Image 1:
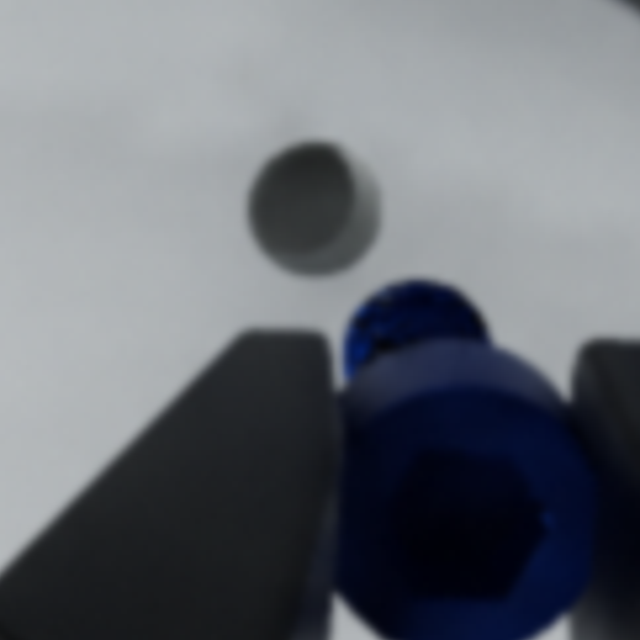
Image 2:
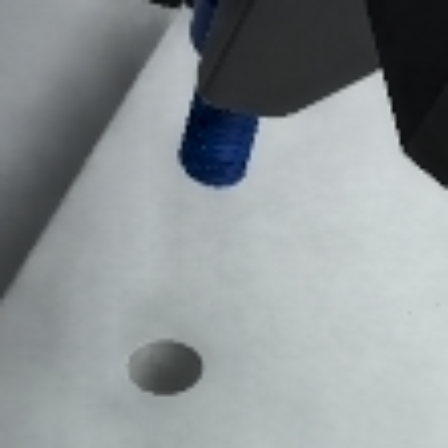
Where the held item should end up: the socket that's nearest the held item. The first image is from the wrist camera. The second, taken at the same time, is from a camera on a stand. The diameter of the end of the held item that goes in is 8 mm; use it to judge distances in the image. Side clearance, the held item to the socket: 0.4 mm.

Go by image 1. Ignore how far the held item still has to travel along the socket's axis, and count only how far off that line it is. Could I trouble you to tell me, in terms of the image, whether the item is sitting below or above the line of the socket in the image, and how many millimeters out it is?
Below, 5.3 mm
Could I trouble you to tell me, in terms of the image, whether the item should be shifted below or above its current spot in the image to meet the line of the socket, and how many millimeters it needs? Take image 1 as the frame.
Above, 5.3 mm
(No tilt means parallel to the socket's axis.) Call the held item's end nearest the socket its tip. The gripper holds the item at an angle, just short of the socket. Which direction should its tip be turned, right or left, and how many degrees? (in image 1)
Left, 5 degrees
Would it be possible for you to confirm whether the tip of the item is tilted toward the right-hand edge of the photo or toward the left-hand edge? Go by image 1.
It is tilted toward the right-hand edge.
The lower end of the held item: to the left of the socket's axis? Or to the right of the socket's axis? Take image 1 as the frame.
right
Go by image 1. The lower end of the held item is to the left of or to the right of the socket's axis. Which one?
right
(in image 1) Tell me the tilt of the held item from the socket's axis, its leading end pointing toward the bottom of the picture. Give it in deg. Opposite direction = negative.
-8
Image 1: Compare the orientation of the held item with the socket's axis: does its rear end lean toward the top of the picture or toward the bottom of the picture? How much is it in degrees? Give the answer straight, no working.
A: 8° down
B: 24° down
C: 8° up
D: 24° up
A
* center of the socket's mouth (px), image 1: (316, 208)
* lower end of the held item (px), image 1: (415, 348)
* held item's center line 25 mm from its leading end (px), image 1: (456, 501)
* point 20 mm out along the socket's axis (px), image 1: (356, 233)
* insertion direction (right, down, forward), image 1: [-0.08, -0.08, 0.99]
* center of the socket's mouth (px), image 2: (164, 366)
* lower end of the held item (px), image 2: (211, 163)
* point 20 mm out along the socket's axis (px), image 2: (167, 249)
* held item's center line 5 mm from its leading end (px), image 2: (219, 134)
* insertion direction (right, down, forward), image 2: [-0.12, 0.72, 0.69]
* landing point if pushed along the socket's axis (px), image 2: (205, 351)
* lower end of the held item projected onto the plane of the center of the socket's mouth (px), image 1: (341, 286)
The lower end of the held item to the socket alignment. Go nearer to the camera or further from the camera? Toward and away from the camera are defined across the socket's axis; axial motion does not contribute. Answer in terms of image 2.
nearer
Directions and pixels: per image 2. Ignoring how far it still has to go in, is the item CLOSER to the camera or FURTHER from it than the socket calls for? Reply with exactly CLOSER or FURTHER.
FURTHER
